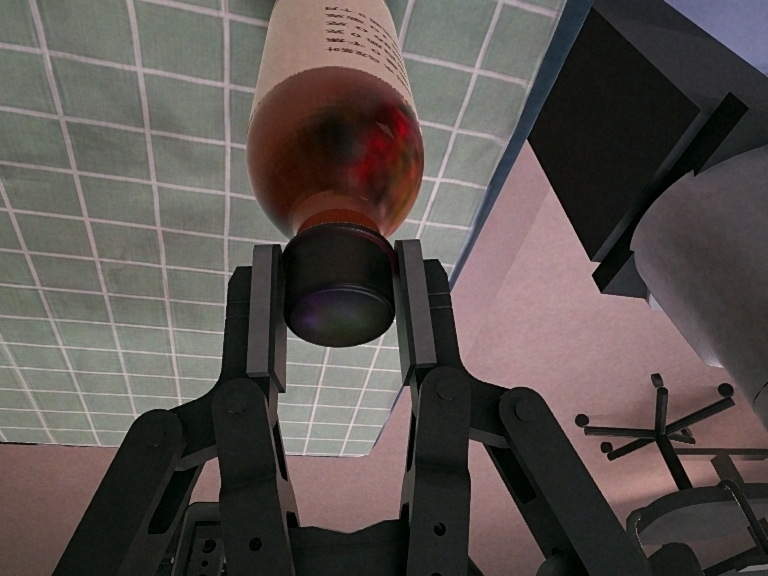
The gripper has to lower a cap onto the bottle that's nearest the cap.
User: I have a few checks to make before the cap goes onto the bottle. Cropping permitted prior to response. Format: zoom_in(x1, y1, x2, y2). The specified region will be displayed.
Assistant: zoom_in(250, 140, 460, 350)
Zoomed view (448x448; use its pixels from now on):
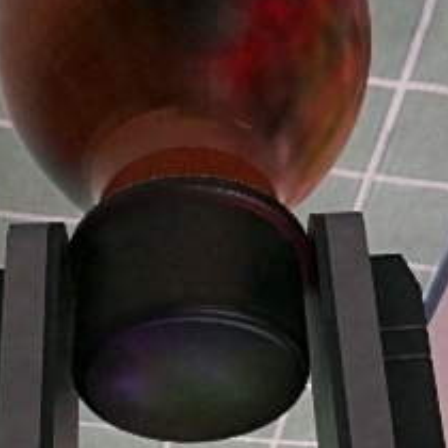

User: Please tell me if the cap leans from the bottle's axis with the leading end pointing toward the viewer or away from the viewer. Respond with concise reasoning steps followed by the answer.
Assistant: Leading end at (190, 261)
20 mm back along its center line: (192, 379)
If it were straight, that would be at (194, 371)
The difference has a component of 7.9 px away from the viewer
At about 5.08 px/mm, that's 7.9 / 5.08 = 1.6 mm
Its back end leans asin(1.6 / 20) = 5° that way, so its leading end points toward the viewer
Answer: Toward

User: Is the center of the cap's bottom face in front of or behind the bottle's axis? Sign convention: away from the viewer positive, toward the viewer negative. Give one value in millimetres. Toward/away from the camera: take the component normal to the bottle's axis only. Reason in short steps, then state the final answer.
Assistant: Leading end at (190, 261), bottle at (190, 219)
Gap along the axis ≈ 8.2 mm
Pushed straight on, it lands at (189, 222)
Its miss has a component of 2.7 px away from the viewer
Scale that way ≈ 5.21 px/mm
Offset = 2.7 / 5.21 = 0.5 mm
Answer: +0.5
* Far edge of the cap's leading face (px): (193, 335)
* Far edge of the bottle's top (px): (191, 284)
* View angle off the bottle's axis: 42°
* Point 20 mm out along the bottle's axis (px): (192, 321)
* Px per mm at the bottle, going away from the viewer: 5.2
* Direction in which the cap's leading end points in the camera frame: [-0.06, -0.78, 0.62]
